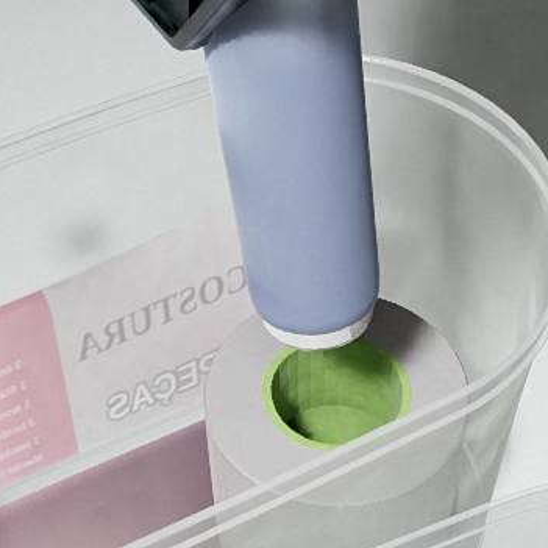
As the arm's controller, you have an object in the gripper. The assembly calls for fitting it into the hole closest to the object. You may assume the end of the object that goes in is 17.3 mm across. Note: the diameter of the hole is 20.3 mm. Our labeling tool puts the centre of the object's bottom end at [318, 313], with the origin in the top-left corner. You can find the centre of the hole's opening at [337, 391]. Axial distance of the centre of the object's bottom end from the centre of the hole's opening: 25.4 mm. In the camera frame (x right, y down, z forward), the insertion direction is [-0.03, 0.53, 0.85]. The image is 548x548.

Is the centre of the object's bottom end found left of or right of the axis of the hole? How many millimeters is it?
Left, 3.0 mm
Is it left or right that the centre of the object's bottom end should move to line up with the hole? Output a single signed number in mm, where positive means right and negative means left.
3.0
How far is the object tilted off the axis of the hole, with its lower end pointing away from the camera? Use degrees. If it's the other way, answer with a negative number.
-5
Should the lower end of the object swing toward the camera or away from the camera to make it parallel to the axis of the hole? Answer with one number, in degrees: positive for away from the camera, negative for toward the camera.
5
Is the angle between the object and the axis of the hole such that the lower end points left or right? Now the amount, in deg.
Right, 6°
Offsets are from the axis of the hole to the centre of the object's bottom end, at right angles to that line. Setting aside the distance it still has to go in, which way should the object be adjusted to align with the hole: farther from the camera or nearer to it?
Farther
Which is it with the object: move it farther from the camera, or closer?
Move it farther from the camera, 6.3 mm.
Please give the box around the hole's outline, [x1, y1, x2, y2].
[270, 339, 403, 445]
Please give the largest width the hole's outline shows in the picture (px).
133 px
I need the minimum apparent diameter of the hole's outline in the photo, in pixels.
105 px
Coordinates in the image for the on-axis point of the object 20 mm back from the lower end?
[302, 194]
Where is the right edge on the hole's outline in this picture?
[404, 393]
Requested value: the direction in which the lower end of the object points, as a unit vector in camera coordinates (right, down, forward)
[0.08, 0.61, 0.79]
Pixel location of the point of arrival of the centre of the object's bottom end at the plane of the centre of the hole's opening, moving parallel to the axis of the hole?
[316, 424]
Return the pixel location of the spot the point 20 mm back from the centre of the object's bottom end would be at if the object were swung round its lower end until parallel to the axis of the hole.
[319, 204]
